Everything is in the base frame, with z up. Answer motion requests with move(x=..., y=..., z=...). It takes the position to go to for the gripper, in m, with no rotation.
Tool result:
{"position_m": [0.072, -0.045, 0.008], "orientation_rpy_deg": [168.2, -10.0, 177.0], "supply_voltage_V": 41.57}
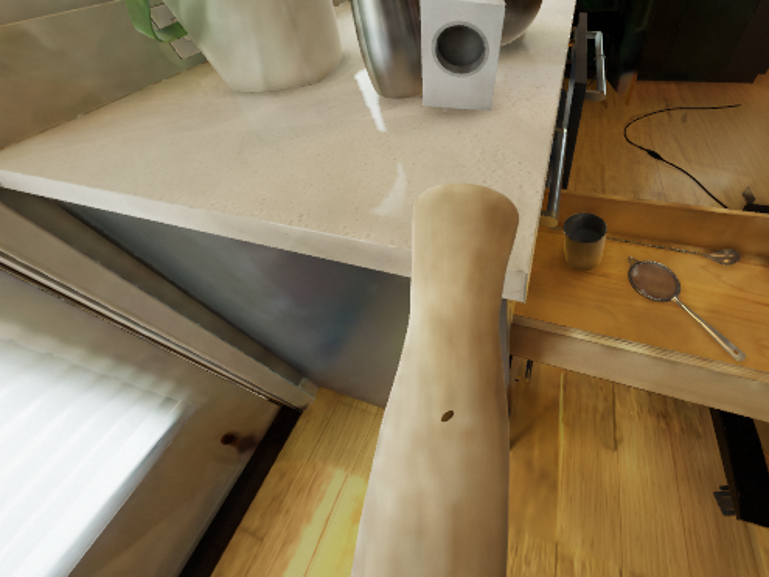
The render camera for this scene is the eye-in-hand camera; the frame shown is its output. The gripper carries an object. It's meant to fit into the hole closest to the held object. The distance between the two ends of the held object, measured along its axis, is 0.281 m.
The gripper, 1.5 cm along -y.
move(x=0.072, y=-0.060, z=0.008)
